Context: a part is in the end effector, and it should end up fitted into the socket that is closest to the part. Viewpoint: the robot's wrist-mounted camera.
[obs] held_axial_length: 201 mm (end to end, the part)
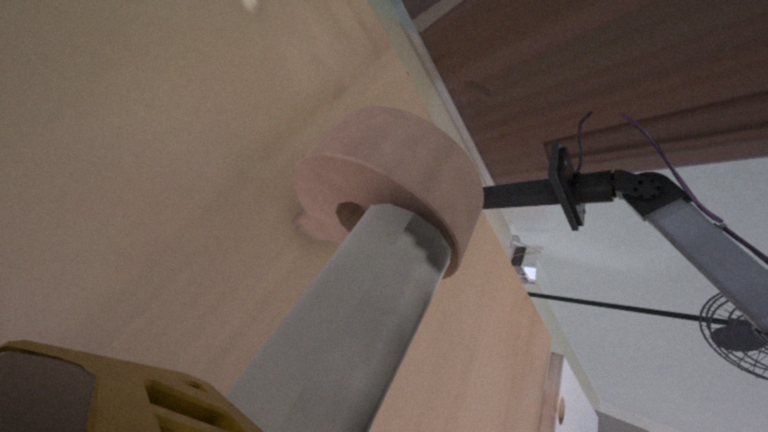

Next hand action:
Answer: Swing the part's tail end 3° right, pivoting on its leading end. Shift the part 11.0 mm left and 17.1 mm away from the camera. Then guide it straight in.

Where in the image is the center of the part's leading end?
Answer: (405, 237)

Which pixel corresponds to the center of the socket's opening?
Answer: (369, 229)

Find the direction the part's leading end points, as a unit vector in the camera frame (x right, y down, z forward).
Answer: [0.51, -0.70, 0.49]

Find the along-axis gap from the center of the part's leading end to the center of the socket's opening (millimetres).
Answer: 4.1

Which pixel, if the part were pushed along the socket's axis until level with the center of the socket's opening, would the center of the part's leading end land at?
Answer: (412, 226)

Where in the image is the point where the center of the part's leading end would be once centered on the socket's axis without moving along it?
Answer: (363, 238)

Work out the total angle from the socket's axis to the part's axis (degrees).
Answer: 3
